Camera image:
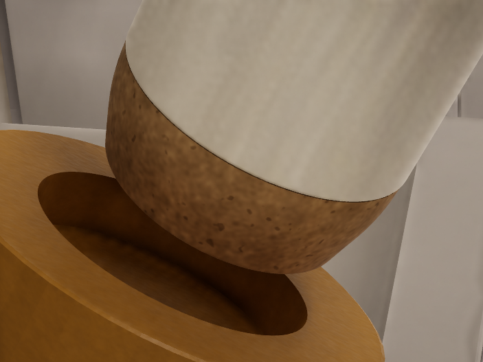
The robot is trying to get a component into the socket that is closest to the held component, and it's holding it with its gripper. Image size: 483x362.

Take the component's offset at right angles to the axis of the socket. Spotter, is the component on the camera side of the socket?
No
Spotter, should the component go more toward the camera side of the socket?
Yes
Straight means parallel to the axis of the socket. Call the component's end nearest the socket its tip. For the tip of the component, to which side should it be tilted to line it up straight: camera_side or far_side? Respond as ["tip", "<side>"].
["tip", "camera_side"]
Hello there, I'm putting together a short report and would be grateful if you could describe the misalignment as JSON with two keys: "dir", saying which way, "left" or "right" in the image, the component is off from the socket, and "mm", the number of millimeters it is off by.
{"dir": "right", "mm": 4.1}
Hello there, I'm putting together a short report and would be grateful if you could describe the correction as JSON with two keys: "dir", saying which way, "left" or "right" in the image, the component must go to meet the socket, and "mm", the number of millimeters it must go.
{"dir": "left", "mm": 4.1}
